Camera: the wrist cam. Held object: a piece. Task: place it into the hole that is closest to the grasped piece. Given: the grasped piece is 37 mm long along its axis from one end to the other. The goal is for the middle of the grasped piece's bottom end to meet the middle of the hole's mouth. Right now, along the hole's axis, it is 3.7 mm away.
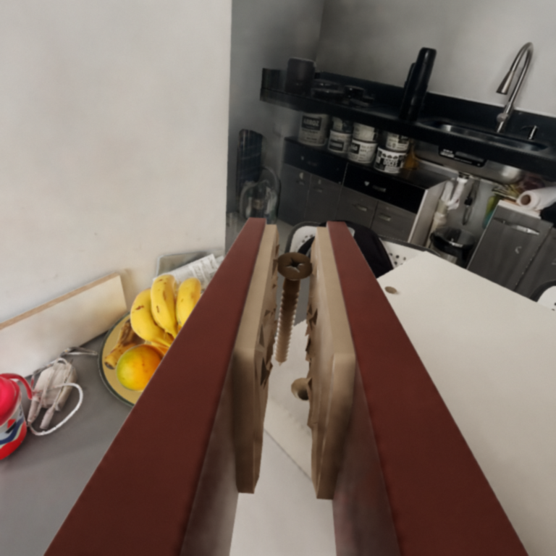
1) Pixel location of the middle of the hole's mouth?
(305, 389)
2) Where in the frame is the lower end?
(279, 366)
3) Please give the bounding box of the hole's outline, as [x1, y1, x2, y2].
[293, 379, 317, 399]
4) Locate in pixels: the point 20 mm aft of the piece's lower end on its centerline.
(286, 318)
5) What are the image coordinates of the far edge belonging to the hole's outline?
(307, 379)
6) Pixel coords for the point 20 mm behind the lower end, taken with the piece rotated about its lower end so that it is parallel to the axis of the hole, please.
(289, 307)
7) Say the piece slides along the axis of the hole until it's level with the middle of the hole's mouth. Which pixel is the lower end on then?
(278, 375)
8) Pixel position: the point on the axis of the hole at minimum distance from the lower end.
(307, 379)
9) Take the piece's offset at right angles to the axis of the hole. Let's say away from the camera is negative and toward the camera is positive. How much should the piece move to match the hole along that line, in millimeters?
+2.4 mm
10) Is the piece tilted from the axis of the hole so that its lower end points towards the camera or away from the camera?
away
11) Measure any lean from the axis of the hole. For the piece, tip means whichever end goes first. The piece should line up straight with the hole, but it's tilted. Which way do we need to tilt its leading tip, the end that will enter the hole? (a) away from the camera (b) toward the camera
b
